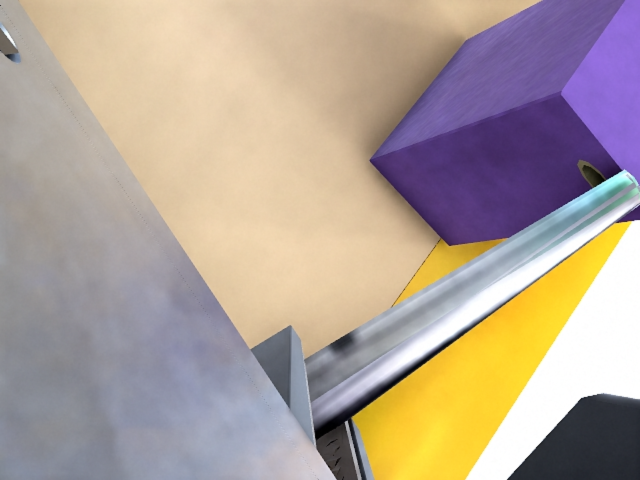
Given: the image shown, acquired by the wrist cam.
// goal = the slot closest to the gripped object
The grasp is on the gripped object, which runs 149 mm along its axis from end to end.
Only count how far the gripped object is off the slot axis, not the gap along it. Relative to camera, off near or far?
Near
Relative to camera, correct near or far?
Far
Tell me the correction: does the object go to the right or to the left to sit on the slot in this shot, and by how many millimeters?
To the left, 5.7 millimeters
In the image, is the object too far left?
No
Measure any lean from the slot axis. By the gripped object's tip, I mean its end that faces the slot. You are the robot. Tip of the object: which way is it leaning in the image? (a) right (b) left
a
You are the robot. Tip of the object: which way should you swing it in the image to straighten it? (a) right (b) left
b
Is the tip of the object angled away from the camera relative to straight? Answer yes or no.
no
